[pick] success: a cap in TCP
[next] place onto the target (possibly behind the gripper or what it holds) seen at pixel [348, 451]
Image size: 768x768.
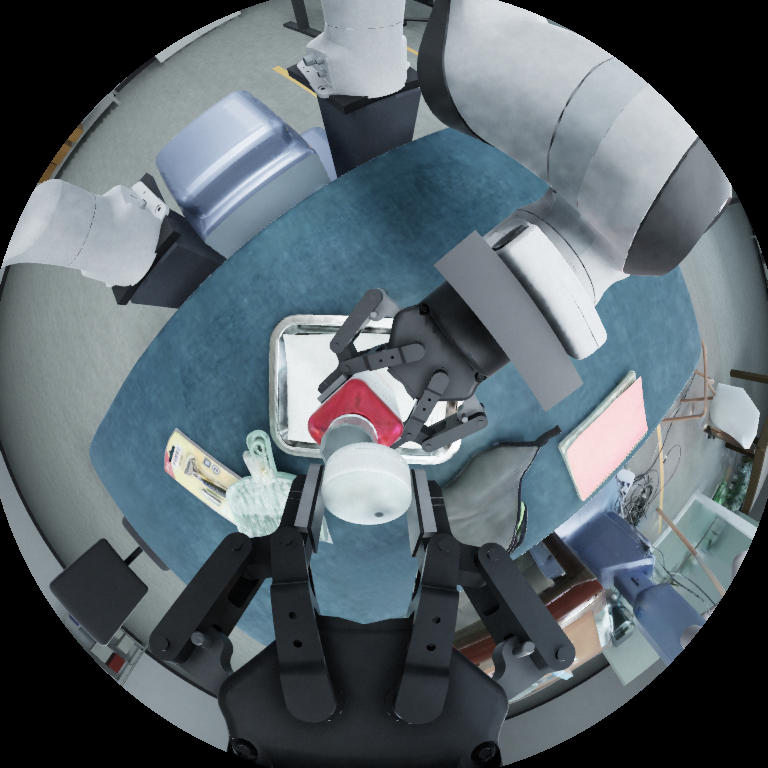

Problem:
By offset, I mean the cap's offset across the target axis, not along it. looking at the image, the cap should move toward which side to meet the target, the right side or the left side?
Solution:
the left side
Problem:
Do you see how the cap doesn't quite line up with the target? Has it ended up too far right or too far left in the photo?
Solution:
It's ended up too far right.
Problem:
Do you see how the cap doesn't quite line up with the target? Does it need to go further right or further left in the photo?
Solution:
It needs to go further left.
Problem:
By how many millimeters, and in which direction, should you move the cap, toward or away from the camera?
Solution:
3.9 mm away from the camera
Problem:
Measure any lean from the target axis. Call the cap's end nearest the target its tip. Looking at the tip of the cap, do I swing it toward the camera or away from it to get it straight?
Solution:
Away
